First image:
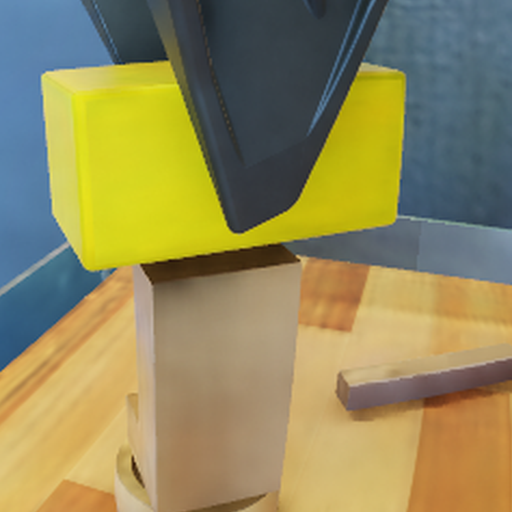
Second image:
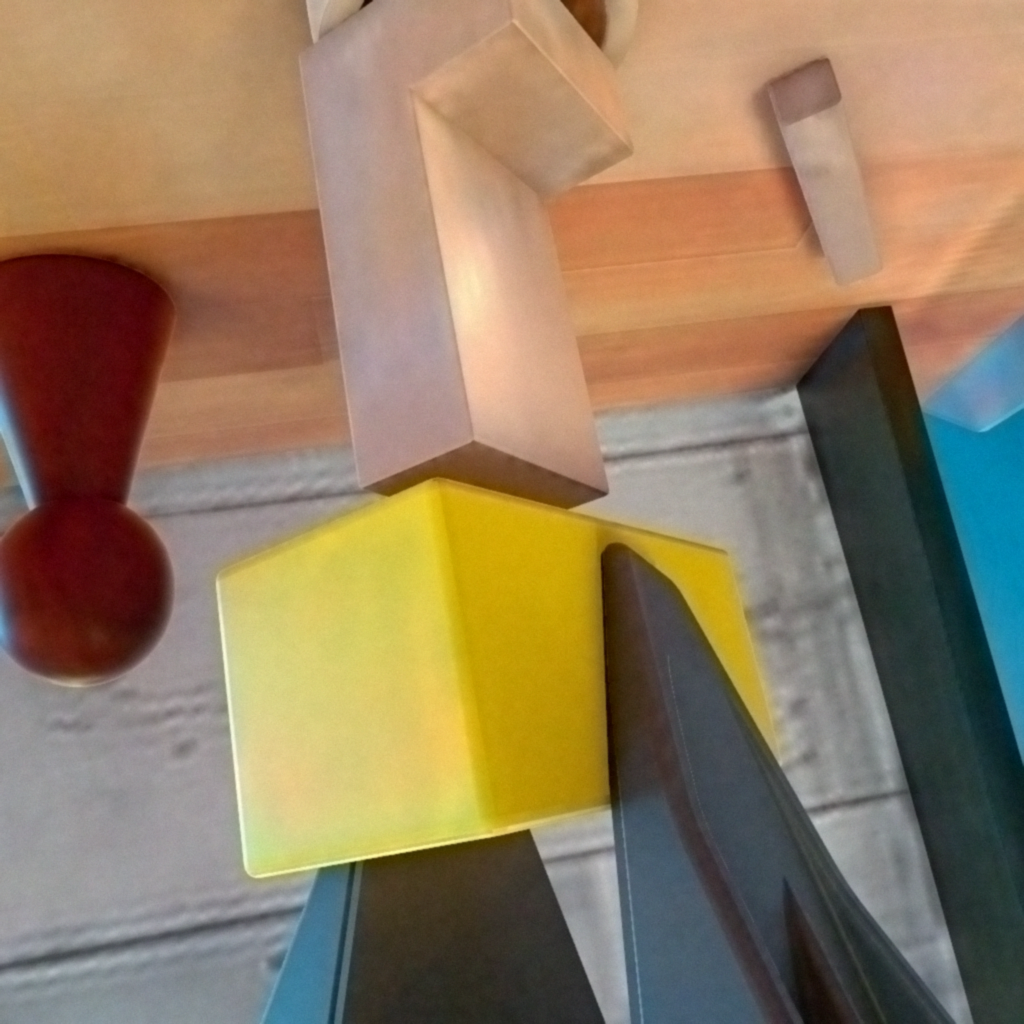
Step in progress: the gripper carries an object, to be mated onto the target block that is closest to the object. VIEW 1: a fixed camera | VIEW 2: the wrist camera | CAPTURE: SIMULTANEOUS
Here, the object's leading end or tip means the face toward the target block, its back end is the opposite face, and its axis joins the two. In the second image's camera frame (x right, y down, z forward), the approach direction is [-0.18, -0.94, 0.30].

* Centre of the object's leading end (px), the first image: [224, 220]
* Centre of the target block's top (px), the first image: [216, 255]
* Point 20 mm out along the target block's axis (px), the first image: [215, 153]
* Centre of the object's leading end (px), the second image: [508, 557]
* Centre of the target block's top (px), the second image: [497, 492]
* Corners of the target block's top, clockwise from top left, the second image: [358, 491], [477, 440], [617, 494], [512, 531]
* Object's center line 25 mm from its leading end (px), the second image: [551, 784]
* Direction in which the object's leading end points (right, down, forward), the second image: [-0.18, -0.94, 0.29]
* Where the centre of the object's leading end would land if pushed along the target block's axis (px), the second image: [497, 497]
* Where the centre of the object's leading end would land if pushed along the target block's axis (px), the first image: [224, 256]
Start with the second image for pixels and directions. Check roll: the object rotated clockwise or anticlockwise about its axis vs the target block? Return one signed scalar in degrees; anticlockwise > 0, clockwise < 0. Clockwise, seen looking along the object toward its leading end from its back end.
2
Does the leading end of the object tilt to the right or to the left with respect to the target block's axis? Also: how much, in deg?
0°
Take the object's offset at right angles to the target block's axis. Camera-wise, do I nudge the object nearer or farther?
nearer
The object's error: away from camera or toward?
Away from the camera.
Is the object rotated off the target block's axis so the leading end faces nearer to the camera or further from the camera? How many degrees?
Nearer, 1°
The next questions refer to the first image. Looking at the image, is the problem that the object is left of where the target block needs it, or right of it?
It's right of it.
